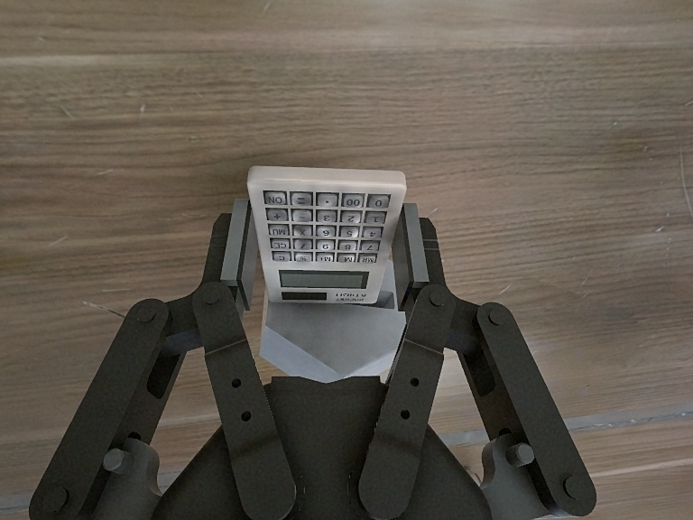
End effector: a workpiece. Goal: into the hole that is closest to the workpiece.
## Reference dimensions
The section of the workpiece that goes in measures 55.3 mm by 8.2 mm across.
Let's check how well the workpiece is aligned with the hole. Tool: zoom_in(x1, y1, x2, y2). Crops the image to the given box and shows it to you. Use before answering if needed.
zoom_in(200, 120, 480, 400)
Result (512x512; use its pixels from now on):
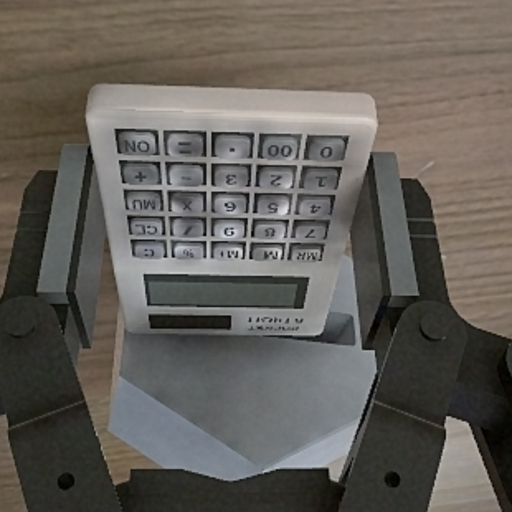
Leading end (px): x=224, y=323
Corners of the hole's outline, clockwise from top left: x=164, y=290, x=353, y=314, x=356, y=346, x=162, y=324
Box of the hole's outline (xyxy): [162, 290, 356, 346]
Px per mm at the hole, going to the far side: 2.8
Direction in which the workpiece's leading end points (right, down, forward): [-0.07, 0.56, 0.83]
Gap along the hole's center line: 5 mm
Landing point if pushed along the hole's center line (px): x=221, y=332
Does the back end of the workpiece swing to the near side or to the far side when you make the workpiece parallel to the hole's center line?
Far side
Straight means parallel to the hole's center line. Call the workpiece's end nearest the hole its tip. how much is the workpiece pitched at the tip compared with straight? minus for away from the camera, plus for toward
-7°
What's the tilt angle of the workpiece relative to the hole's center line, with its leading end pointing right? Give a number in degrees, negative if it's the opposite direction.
9
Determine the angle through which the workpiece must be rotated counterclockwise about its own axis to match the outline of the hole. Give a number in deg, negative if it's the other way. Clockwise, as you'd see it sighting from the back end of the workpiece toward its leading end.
0
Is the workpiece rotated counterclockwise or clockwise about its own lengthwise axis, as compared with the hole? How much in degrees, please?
0°
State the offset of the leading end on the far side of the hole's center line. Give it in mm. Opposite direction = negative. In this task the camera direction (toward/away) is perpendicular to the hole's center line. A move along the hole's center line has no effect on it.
-10
